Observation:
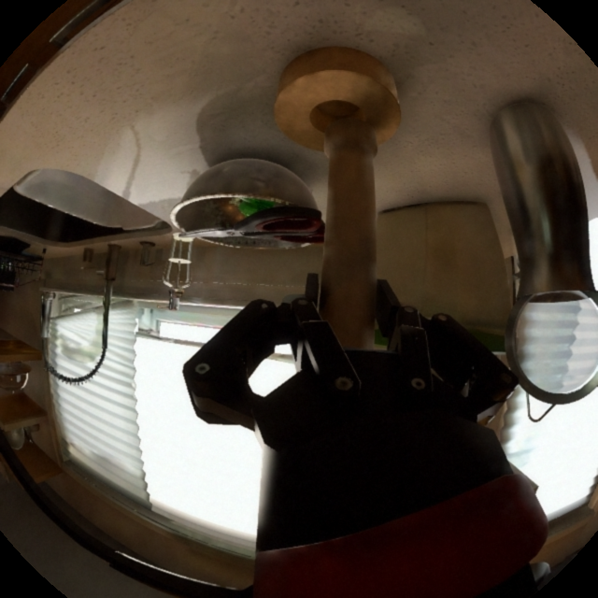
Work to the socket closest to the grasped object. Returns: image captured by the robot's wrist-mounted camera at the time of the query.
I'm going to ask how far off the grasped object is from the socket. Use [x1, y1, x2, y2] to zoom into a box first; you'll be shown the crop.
[220, 60, 510, 350]
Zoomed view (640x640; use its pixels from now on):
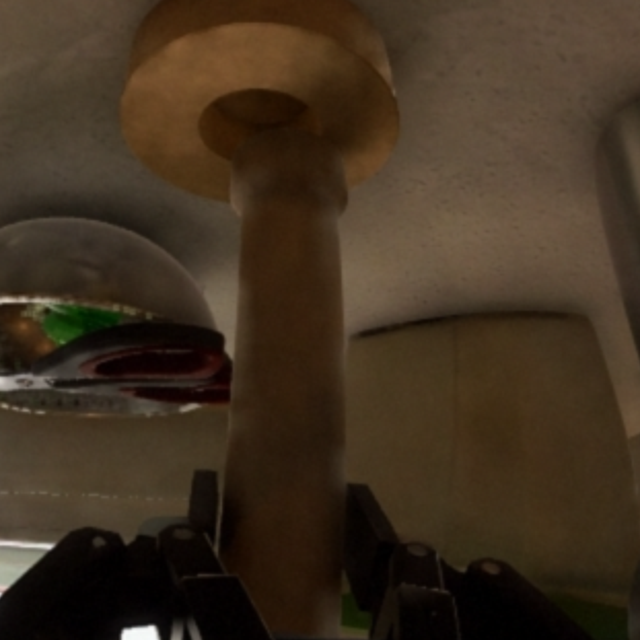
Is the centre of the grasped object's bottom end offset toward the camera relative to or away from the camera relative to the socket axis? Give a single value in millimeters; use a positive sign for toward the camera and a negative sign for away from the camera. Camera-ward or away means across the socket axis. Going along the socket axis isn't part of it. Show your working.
Leading end at (288, 161), socket at (259, 130)
Gap along the axis ≈ 5.7 mm
Pushed straight in, it lands at (287, 150)
Its miss has a component of 19.8 px away from the camera
Scale that way ≈ 1.8 px/mm
Offset = 19.8 / 1.8 = 11.0 mm
=> -11.0
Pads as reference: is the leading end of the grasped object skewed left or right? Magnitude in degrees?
0 deg
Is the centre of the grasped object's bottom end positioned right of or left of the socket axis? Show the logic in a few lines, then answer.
Leading end at (288, 161), socket at (259, 130)
Gap along the axis ≈ 5.7 mm
Pushed straight in, it lands at (287, 150)
Its miss has a component of 27.6 px right
Scale that way ≈ 2.82 px/mm
Offset = 27.6 / 2.82 = 9.8 mm
=> Right
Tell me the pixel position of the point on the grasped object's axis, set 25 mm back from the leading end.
(289, 215)
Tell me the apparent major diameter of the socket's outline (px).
124 px
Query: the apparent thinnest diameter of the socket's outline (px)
77 px
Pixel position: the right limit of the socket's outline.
(321, 132)
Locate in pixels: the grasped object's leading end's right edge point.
(343, 164)
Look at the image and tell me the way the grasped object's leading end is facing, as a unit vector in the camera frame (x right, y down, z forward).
[0.07, -1.00, 0.07]
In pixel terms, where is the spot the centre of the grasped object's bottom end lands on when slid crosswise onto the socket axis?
(259, 141)
